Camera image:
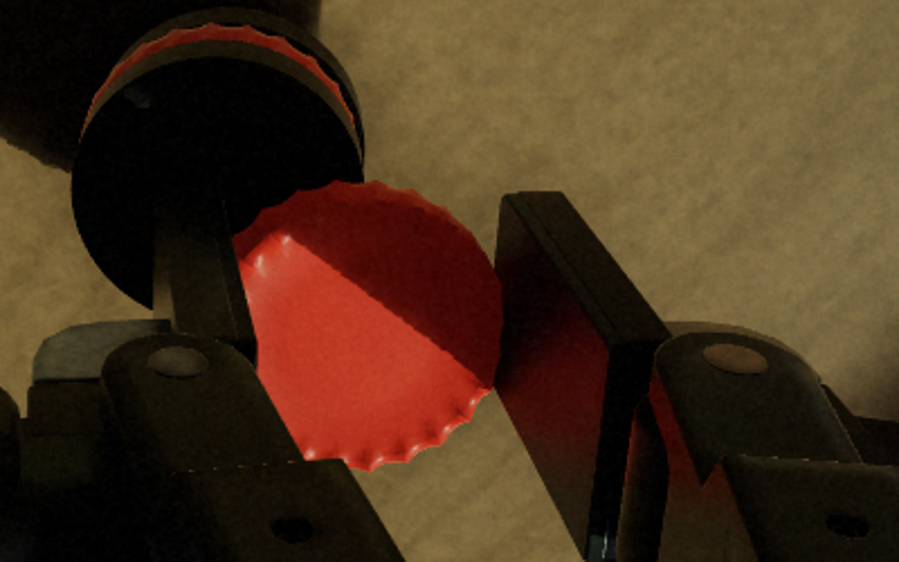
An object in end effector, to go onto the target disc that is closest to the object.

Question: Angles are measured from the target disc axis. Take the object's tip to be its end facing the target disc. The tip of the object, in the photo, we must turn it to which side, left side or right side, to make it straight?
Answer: right
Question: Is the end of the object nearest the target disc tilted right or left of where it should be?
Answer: left
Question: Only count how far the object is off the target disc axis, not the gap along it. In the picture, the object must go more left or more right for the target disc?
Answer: More left
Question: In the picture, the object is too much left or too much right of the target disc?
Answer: Too much right
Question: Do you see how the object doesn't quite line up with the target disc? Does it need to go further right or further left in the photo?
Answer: It needs to go further left.
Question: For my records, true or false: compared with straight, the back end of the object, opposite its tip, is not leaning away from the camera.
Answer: True
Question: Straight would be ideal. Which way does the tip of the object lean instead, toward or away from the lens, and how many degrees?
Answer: Away from the lens, 2°
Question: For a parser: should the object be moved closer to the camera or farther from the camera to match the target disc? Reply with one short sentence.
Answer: It should be moved closer to the camera.
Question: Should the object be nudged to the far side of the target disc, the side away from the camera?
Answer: No
